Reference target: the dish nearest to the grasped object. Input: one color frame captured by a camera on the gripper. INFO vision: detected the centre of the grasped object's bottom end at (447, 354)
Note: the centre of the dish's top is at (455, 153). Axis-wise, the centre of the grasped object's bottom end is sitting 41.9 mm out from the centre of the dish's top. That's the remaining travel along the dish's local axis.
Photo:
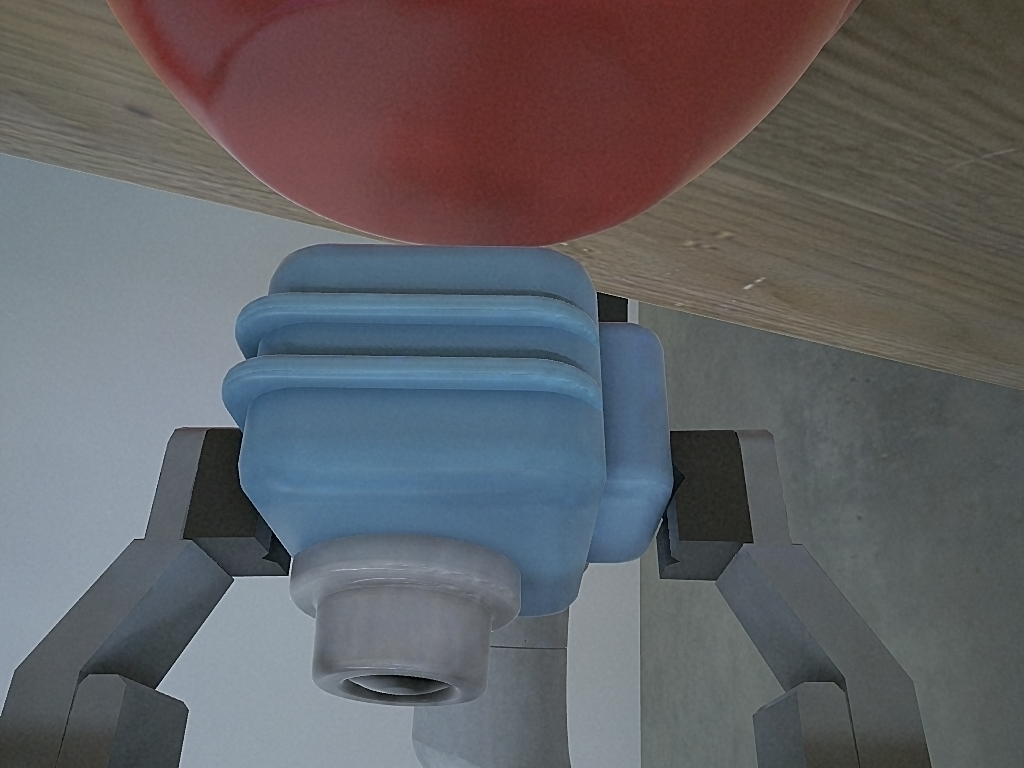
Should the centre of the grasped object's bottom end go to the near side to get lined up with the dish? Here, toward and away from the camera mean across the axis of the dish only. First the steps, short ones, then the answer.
Leading end at (447, 354), dish at (455, 153)
Gap along the axis ≈ 41.9 mm
Pushed straight on, it lands at (464, 130)
Its miss has a component of 24.1 px to the near side
Scale that way ≈ 3.02 px/mm
Offset = 24.1 / 3.02 = 8.0 mm
So: no
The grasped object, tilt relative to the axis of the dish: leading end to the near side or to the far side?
far side
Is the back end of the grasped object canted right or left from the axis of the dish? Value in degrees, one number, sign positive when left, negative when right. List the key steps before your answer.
Leading end at (447, 354)
50 mm back along its center line: (427, 670)
If it were straight, that would be at (422, 676)
The difference has a component of 4.0 px right
At about 7.15 px/mm, that's 4.0 / 7.15 = 0.6 mm
Its back end leans asin(0.6 / 50) = 1° that way, so its leading end points left
So: -1
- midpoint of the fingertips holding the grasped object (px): (474, 437)
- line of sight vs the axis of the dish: 59 deg
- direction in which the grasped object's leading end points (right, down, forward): [0.01, -0.86, 0.50]
